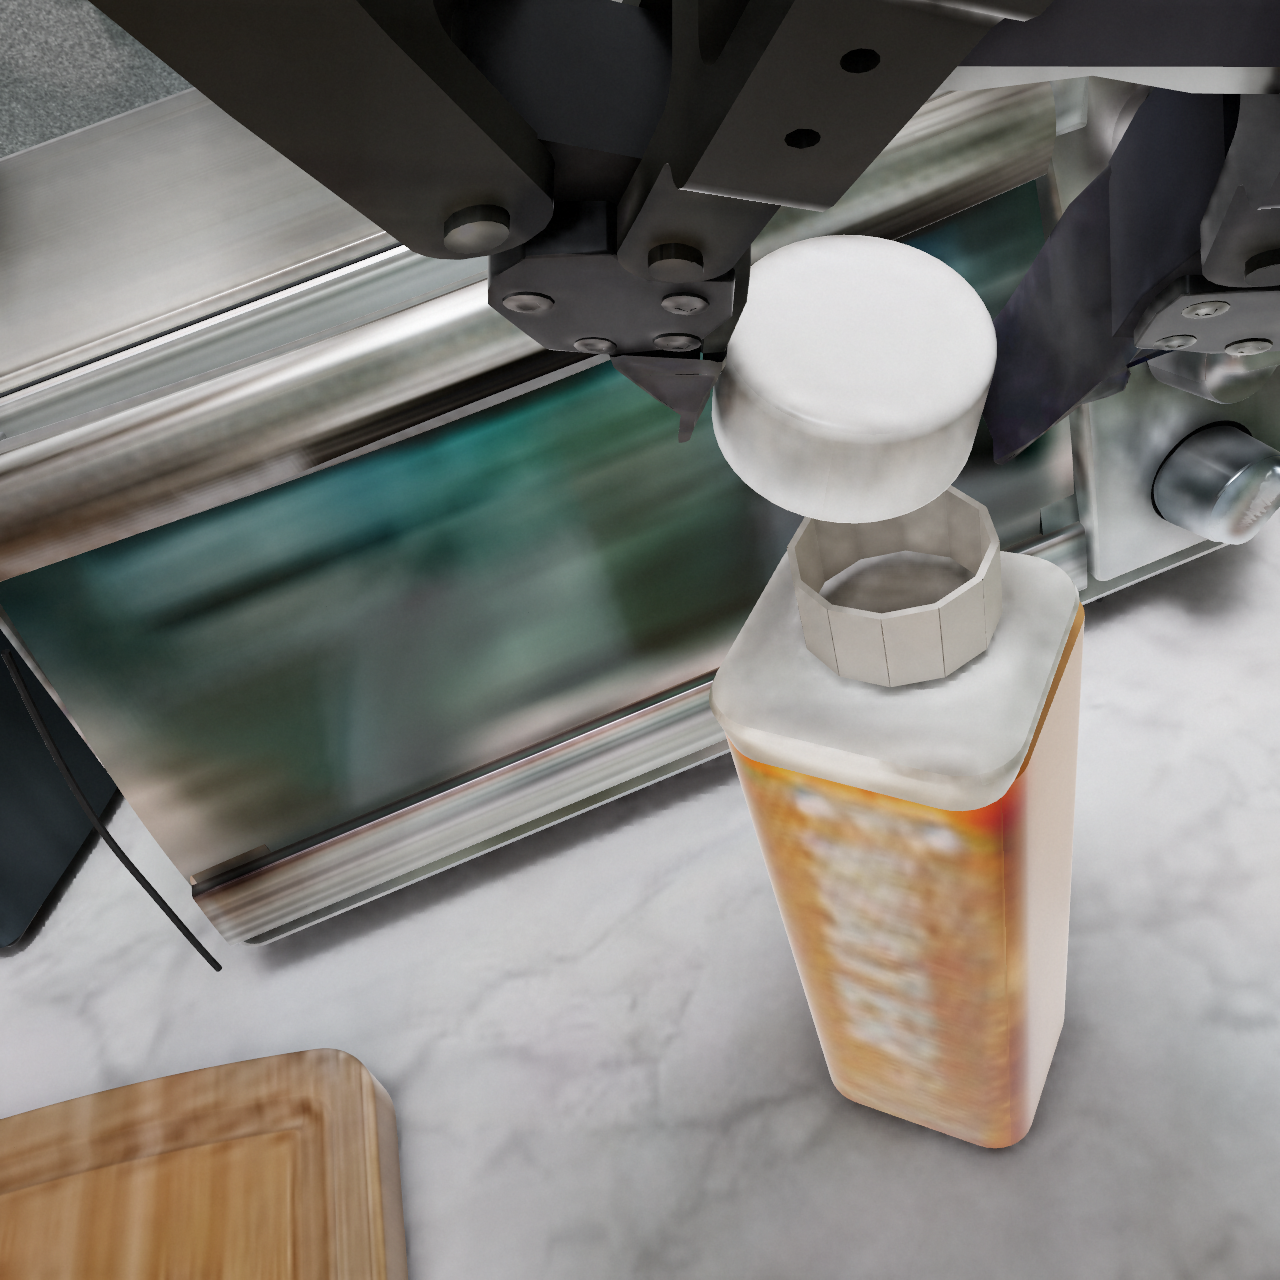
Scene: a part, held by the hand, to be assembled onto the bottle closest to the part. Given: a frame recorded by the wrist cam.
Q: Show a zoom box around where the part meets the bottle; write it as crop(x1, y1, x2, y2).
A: crop(600, 200, 1160, 760)
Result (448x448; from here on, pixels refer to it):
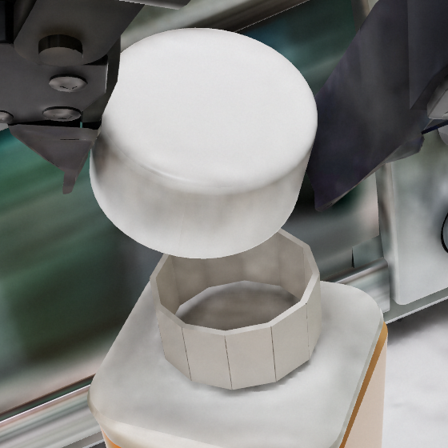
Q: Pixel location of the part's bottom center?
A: (192, 177)
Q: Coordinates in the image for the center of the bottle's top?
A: (232, 276)
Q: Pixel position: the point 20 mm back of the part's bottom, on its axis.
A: (208, 105)
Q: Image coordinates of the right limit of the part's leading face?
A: (296, 176)
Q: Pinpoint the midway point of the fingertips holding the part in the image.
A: (193, 154)
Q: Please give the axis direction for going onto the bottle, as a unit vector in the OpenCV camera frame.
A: [0.24, 0.69, 0.69]
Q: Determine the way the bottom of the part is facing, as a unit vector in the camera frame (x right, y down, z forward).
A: [0.00, 0.51, 0.86]
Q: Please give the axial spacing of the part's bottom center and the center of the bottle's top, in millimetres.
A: 27 mm
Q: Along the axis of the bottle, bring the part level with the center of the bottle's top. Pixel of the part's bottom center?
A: (207, 277)
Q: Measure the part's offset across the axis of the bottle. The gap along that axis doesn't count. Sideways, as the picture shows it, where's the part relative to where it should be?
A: Too far left
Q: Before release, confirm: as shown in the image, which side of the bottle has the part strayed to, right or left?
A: Left
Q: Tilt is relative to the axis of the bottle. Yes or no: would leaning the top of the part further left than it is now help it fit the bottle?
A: yes
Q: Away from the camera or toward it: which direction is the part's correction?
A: Toward the camera.
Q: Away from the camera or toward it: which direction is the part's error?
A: Away from the camera.
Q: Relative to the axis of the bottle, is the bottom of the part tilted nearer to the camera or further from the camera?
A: further
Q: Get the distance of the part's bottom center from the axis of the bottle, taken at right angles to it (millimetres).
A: 5 mm
